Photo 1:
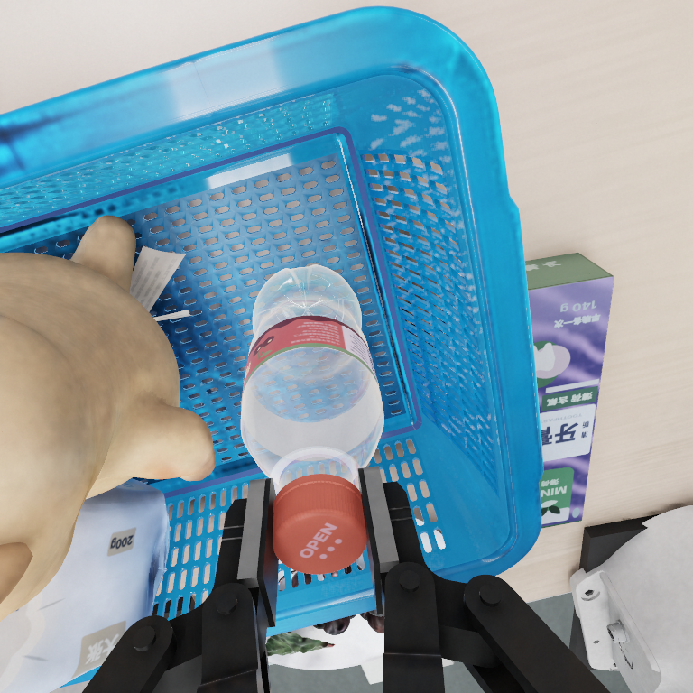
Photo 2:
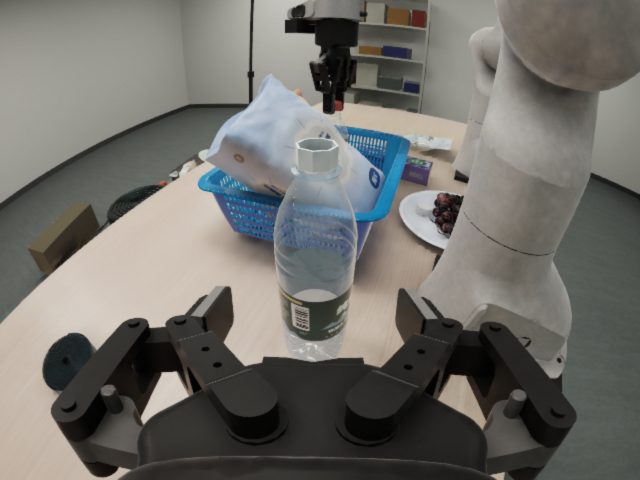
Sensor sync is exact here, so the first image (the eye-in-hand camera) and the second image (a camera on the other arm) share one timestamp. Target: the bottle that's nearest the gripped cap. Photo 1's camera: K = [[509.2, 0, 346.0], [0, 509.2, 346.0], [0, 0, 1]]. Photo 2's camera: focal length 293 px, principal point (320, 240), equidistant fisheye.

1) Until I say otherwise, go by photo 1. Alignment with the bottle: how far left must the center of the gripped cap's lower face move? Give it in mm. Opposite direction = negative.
0.4
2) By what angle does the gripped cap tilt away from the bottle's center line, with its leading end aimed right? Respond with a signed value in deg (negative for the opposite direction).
1
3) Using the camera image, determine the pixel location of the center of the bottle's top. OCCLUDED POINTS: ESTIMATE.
(316, 485)
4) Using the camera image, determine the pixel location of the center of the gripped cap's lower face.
(318, 507)
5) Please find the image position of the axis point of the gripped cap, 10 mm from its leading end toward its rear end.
(319, 532)
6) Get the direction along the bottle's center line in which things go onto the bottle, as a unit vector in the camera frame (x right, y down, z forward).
[-0.09, -0.48, 0.87]
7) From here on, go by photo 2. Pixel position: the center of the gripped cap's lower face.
(333, 109)
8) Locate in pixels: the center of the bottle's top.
(333, 113)
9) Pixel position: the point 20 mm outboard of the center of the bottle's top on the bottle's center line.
(333, 103)
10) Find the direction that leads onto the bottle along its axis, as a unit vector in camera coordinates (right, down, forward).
[-0.02, 0.79, 0.61]
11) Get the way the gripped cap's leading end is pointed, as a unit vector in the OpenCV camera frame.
[-0.02, 0.78, 0.62]
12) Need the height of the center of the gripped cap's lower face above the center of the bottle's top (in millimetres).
9.2
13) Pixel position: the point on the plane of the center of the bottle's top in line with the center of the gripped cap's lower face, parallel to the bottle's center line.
(333, 113)
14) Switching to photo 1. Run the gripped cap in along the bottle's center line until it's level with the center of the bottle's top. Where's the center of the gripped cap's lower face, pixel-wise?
(317, 486)
